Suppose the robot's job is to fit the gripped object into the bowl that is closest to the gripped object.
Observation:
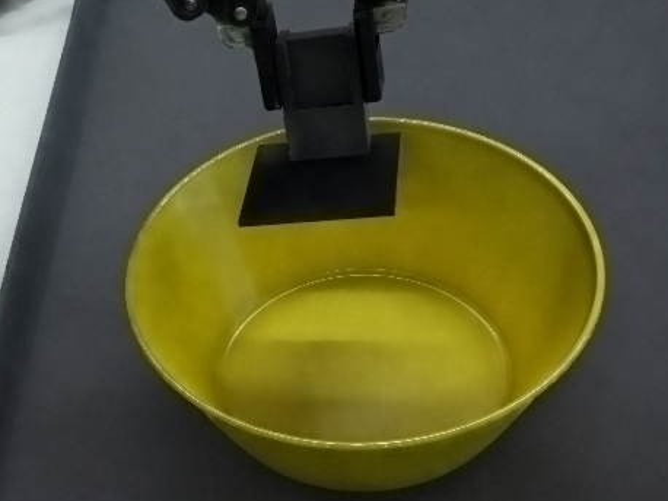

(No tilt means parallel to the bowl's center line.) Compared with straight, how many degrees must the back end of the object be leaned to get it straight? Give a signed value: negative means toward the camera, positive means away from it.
-16.7°
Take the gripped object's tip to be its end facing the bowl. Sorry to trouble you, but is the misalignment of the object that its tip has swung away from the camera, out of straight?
No
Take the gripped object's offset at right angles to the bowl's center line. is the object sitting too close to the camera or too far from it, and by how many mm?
too far from the camera, 30.8 mm
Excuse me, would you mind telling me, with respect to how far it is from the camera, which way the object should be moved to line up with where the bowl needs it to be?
Nearer the camera
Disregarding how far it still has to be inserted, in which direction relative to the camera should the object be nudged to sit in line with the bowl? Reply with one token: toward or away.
toward
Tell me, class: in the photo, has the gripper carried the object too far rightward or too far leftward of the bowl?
It has carried it too far leftward.
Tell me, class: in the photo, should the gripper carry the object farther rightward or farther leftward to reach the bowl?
It should carry it farther rightward.
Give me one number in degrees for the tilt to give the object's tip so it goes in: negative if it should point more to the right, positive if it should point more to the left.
+3.6°
